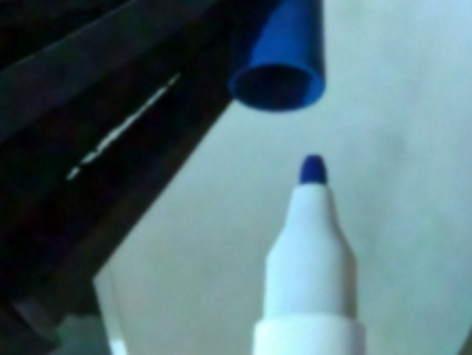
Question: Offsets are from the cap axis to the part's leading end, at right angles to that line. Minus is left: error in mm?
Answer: 5.8 mm

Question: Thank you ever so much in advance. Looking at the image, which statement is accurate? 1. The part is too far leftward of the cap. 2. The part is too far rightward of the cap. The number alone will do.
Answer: 2

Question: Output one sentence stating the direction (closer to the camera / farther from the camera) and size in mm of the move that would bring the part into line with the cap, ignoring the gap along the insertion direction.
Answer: Move it 1.7 mm farther from the camera.
